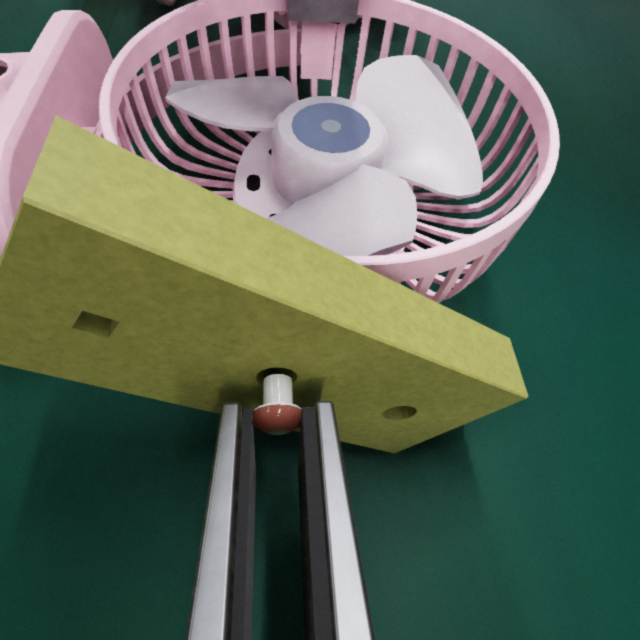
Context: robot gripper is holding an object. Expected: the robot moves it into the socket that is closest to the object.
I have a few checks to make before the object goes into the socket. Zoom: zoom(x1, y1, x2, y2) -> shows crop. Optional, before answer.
zoom(220, 350, 340, 470)
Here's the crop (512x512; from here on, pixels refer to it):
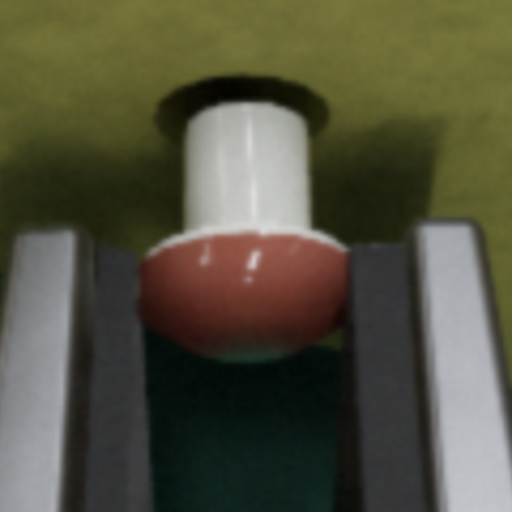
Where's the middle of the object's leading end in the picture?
(246, 130)
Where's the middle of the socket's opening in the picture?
(241, 116)
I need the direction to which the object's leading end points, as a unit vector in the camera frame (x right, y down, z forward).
[-0.06, -0.83, 0.56]
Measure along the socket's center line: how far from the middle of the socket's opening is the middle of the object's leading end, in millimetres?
1.8 mm
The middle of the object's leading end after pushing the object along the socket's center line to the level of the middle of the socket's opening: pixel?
(246, 101)
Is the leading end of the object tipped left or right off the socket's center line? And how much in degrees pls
0 deg
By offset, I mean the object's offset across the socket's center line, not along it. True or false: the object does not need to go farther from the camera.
False
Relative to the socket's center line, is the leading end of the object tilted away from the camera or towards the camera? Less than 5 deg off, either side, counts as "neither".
neither
